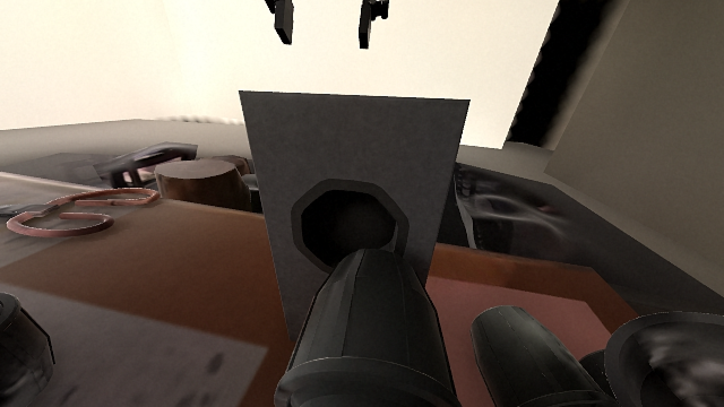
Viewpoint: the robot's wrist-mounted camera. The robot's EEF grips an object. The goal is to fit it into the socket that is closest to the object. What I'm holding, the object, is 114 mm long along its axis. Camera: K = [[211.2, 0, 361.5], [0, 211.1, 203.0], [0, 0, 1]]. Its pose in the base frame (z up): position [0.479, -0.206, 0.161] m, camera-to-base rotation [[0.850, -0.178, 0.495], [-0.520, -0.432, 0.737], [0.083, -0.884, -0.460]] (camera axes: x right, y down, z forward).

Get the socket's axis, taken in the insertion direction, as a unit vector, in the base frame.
[0.61, 0.79, 0.00]
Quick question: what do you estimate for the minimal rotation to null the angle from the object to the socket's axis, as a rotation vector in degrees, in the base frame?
[-1, 0, 0]
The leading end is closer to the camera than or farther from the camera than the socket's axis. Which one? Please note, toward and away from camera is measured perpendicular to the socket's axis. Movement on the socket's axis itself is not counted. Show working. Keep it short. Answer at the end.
Leading end at [375, 277], socket at [348, 234]
Gap along the axis ≈ 5.6 mm
Pushed straight in, it lands at [375, 268]
Its miss has a component of 28.6 px farther from the camera
Scale that way ≈ 1.76 px/mm
Offset = 28.6 / 1.76 = 16.2 mm
=> farther
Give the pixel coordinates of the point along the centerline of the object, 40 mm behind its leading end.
[367, 391]
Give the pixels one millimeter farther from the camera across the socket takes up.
1.9
